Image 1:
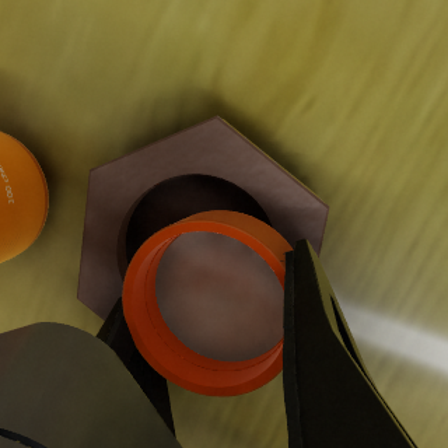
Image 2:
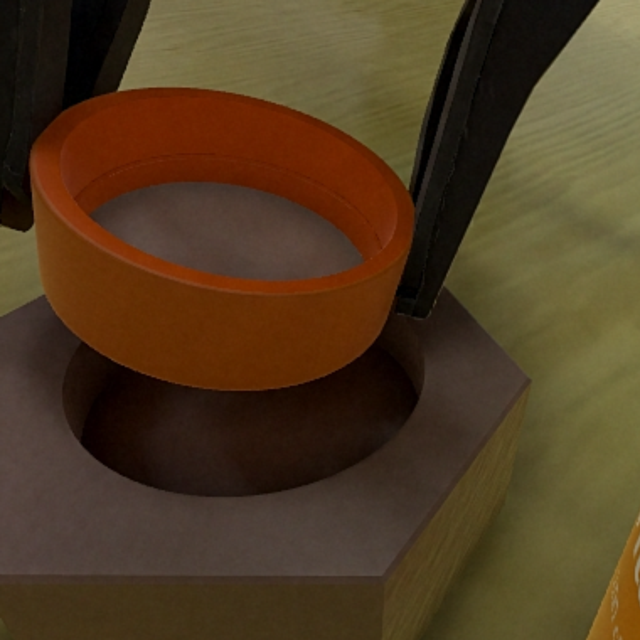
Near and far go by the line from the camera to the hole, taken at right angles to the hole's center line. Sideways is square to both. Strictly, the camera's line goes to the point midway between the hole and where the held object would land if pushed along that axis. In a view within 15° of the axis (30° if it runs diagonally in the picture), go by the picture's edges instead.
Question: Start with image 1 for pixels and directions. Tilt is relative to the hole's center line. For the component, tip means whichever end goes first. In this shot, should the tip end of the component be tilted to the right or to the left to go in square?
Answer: It should be tilted to the left.
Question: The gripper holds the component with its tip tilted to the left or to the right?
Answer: The tip is tilted to the right.
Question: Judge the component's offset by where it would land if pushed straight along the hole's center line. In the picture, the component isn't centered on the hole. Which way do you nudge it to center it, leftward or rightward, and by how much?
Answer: Leftward, 9.8 mm
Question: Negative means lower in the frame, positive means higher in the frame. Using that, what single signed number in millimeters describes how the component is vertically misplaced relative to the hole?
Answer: -9.1 mm
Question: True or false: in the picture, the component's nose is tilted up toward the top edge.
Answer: True
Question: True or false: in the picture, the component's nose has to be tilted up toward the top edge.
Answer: False
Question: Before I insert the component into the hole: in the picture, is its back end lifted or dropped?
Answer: Dropped
